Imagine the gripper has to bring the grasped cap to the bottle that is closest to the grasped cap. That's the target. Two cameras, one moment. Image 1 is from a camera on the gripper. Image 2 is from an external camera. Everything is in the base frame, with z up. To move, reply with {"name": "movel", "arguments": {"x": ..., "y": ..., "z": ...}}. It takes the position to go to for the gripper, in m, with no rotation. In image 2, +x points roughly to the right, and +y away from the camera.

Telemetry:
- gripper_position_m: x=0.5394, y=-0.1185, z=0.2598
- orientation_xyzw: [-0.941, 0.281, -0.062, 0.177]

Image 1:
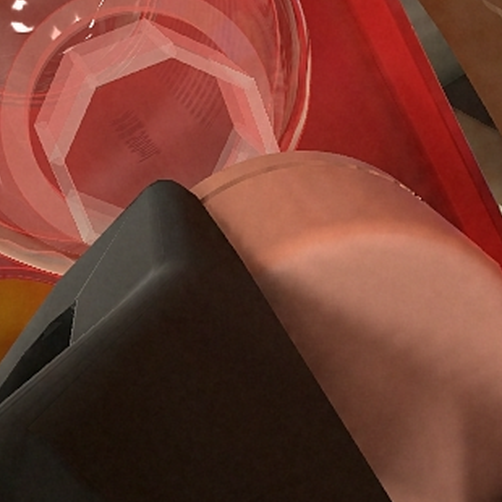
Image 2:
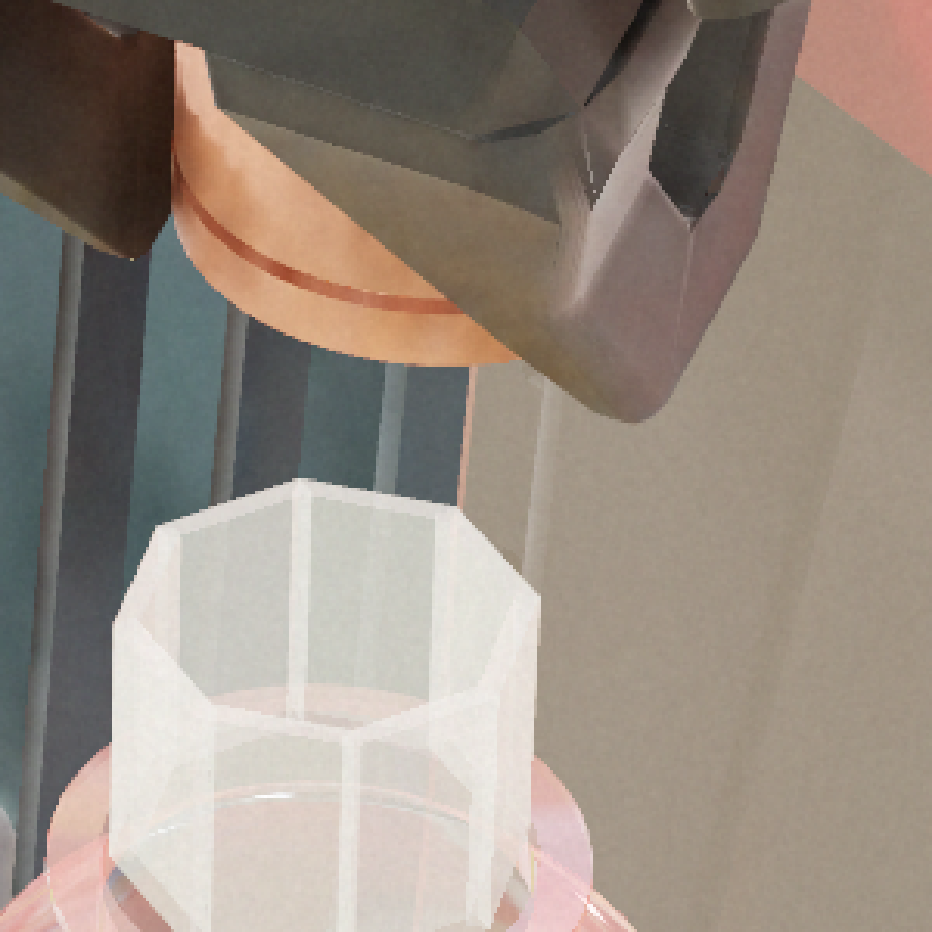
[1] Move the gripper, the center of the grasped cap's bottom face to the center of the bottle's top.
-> {"name": "movel", "arguments": {"x": 0.5344, "y": -0.1127, "z": 0.2265}}
